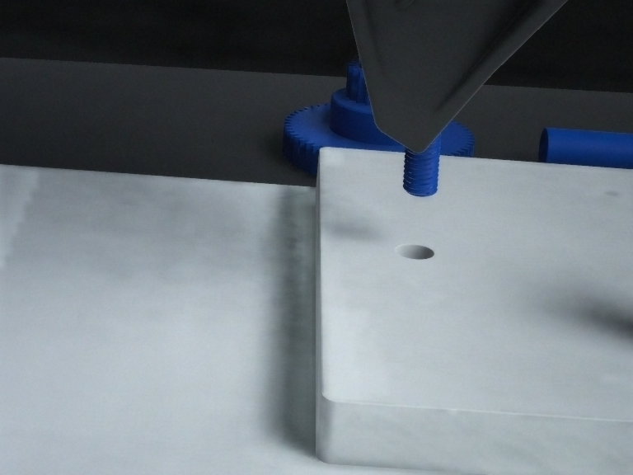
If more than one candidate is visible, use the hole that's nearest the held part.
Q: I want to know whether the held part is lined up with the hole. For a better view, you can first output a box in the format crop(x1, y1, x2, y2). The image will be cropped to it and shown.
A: crop(310, 160, 470, 320)
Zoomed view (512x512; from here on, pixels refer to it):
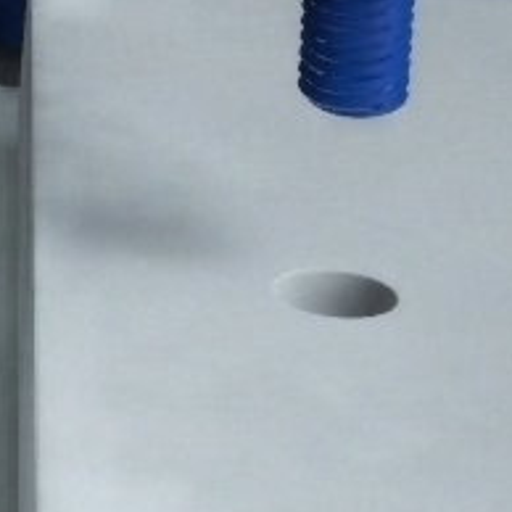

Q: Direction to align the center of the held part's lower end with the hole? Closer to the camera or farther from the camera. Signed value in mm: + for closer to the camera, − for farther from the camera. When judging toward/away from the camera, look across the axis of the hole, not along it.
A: -0.1

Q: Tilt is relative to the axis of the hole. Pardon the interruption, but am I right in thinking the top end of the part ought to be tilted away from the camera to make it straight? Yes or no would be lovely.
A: Yes

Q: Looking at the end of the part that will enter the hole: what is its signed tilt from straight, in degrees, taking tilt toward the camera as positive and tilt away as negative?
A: -10°

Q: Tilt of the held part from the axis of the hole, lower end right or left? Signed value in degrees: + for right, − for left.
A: 2

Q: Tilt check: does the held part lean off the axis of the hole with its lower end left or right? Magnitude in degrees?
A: 2 degrees right

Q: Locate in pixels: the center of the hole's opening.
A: x=336, y=292

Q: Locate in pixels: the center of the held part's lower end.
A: x=352, y=92

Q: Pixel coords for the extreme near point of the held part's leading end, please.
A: x=350, y=119

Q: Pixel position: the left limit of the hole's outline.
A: x=275, y=285

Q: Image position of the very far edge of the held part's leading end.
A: x=355, y=64

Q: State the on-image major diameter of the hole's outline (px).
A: 122

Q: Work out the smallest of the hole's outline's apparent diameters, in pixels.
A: 45

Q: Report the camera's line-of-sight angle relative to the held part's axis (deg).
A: 60

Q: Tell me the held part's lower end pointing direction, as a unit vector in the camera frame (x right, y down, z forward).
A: [-0.01, 0.85, 0.53]

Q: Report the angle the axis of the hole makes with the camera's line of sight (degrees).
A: 68

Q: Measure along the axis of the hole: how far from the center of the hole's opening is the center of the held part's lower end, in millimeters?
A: 15.8 mm

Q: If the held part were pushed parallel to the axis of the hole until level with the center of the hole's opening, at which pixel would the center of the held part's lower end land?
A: x=330, y=291

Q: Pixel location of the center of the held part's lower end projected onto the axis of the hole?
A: x=358, y=92
